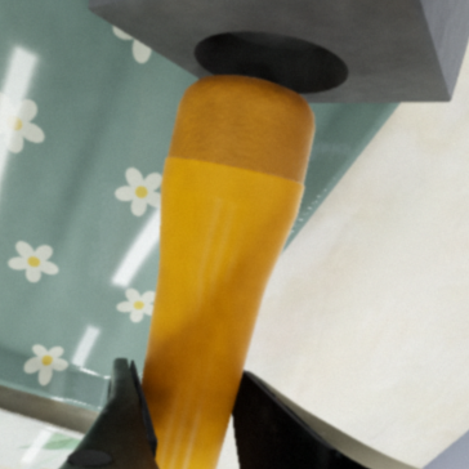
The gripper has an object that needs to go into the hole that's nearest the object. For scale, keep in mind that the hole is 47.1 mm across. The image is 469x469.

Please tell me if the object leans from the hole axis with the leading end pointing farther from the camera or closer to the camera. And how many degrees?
1 deg closer

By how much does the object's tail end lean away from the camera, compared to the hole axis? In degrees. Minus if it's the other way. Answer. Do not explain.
+1

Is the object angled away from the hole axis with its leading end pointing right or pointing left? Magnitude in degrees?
1 deg right

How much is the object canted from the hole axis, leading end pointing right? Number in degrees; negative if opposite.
+1
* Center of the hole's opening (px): (269, 67)
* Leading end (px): (253, 86)
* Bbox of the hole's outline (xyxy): [193, 31, 348, 93]
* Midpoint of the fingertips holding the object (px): (192, 364)
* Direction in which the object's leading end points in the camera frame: [0.20, -0.95, -0.24]

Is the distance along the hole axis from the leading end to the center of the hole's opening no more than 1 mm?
No
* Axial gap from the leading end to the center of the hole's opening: 6.0 mm
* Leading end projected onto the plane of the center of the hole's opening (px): (257, 65)
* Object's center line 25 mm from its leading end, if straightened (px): (237, 169)
